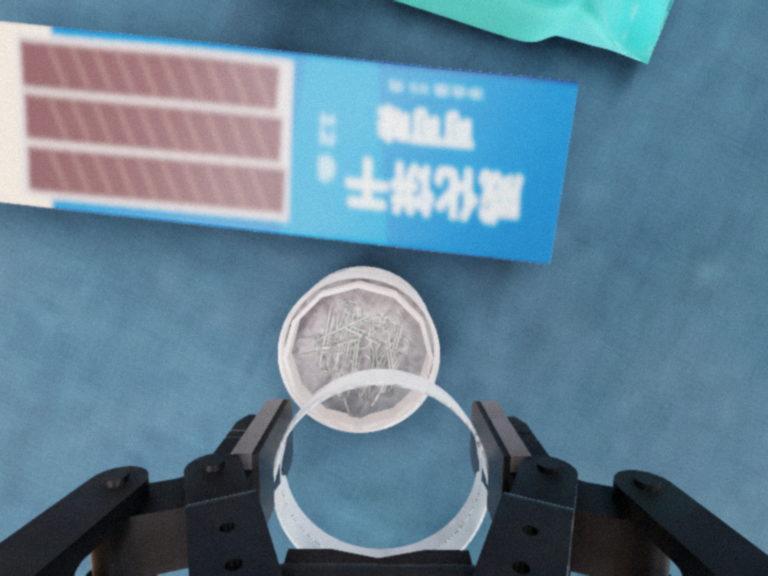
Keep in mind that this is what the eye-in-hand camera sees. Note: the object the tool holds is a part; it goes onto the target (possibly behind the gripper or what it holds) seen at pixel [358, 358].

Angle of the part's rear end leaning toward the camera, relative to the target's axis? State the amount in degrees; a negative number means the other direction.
-2
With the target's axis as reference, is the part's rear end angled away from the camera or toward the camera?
Away
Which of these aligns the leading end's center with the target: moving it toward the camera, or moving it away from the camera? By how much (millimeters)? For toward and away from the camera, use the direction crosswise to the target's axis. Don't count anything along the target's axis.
Toward, 23.8 mm
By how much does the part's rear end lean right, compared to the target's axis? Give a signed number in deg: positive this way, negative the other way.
1
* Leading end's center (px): (381, 461)
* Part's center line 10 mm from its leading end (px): (380, 480)
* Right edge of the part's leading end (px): (477, 469)
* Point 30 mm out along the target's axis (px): (352, 387)
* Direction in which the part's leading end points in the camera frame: [0.00, -0.16, 0.99]
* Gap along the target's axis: 23.7 mm
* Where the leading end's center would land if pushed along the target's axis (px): (381, 428)
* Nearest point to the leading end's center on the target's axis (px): (353, 380)
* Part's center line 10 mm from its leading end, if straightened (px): (380, 479)
